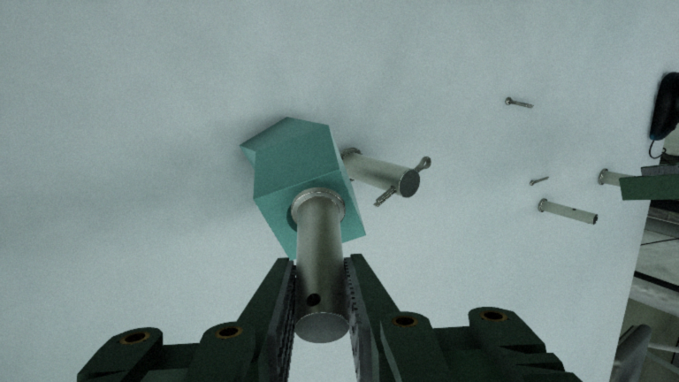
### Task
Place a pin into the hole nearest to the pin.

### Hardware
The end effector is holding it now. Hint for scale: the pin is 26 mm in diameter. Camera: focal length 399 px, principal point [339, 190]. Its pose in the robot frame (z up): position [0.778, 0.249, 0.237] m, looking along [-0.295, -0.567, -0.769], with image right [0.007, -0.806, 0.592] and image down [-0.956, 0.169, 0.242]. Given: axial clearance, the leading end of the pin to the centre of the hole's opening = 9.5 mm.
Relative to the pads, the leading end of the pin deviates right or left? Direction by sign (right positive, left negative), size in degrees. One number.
0
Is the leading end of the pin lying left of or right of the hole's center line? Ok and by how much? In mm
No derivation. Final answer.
right, 2.7 mm
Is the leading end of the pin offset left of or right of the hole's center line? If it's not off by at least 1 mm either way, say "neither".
right
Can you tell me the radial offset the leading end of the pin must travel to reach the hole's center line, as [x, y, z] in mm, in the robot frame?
[-12.0, -1.1, -4.2]
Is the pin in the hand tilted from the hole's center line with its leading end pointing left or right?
right
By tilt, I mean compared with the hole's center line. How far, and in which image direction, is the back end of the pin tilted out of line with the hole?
4° to the left
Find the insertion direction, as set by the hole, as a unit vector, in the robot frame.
[0.33, -0.44, -0.83]
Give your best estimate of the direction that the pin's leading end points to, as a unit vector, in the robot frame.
[0.36, -0.50, -0.79]
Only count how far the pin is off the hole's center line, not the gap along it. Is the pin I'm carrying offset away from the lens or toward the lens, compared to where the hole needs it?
It's offset toward the lens.
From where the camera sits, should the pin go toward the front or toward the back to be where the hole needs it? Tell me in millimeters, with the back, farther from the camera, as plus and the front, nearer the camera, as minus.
+12.4 mm
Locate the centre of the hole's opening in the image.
[313, 215]
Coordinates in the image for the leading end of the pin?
[318, 207]
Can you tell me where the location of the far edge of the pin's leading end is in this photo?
[321, 227]
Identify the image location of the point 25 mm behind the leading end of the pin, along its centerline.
[319, 245]
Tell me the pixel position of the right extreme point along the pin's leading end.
[345, 205]
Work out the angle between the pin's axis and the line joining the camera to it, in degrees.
40°
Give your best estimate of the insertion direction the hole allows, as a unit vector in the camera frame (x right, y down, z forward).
[-0.14, -0.59, 0.79]
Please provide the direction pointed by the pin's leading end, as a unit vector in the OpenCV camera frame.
[-0.06, -0.61, 0.79]
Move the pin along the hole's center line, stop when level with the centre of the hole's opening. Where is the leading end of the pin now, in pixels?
[316, 196]
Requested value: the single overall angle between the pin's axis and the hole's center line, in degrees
5°
